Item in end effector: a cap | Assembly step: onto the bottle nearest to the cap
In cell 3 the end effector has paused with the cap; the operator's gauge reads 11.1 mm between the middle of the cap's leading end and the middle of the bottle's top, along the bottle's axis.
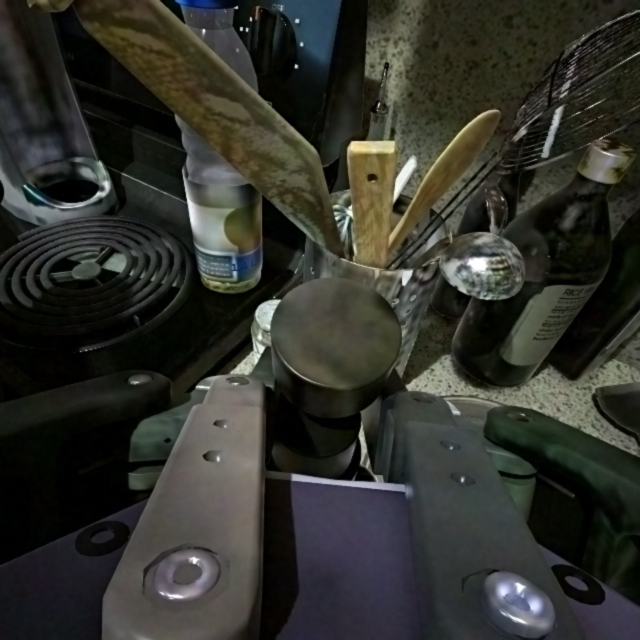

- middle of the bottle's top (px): [316, 414]
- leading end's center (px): [329, 365]
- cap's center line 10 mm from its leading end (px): [333, 347]
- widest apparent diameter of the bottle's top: 91 px
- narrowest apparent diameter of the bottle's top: 79 px
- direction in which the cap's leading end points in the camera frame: [-0.06, 0.55, 0.83]
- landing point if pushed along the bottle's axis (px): [325, 389]
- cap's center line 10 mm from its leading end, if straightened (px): [333, 340]
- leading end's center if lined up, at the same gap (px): [320, 390]
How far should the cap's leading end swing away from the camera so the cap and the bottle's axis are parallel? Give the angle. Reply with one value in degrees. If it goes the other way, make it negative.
-11
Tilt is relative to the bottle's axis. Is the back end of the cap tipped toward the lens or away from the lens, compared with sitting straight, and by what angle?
Toward the lens, 11°
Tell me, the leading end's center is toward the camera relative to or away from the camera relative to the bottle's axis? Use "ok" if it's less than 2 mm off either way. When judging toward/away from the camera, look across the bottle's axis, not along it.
away
